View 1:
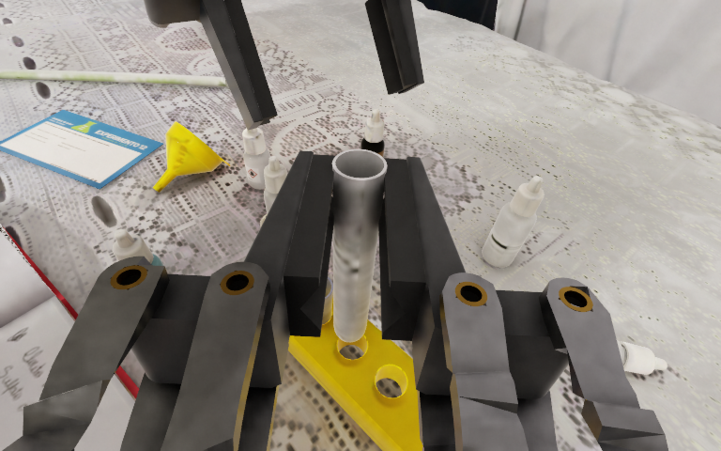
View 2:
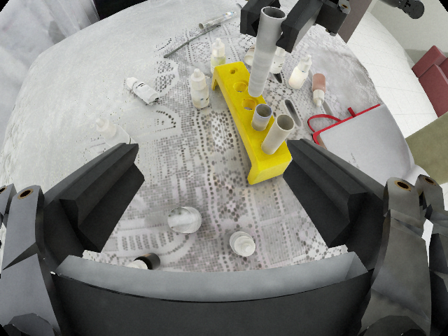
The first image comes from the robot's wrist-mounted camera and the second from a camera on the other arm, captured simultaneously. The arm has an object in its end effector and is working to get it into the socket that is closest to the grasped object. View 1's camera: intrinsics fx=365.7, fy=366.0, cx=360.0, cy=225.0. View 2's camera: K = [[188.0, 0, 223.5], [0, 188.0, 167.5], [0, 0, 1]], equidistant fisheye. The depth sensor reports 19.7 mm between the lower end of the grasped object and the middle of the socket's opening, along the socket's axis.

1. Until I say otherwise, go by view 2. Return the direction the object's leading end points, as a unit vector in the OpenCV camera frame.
[0.00, 0.21, 0.98]
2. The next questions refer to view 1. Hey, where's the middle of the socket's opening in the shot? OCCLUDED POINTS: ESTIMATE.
(352, 344)
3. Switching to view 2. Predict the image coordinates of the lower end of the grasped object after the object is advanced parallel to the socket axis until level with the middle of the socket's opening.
(251, 103)
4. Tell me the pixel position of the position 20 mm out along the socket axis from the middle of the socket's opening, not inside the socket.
(251, 93)
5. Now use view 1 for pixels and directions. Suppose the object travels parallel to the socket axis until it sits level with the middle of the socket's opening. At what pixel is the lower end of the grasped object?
(348, 348)
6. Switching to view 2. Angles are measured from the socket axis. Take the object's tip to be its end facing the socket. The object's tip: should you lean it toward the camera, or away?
toward
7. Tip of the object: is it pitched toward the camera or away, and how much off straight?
Away, 4°
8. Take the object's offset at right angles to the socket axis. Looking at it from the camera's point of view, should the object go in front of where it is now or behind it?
front
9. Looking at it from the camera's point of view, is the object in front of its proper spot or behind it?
behind
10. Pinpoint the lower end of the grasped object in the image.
(254, 92)
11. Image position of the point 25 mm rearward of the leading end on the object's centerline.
(258, 78)
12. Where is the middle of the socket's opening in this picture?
(249, 104)
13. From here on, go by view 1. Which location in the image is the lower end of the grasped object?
(349, 331)
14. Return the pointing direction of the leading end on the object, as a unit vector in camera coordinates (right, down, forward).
[-0.05, 0.72, 0.69]
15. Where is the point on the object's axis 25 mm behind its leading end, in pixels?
(351, 301)
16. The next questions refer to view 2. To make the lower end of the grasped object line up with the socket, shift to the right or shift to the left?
Left
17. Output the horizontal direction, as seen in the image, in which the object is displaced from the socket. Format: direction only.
right
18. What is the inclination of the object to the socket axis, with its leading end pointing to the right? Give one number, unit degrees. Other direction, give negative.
0
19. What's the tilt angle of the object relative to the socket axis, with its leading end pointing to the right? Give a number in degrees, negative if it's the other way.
0
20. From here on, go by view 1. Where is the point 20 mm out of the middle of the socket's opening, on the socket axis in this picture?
(354, 326)
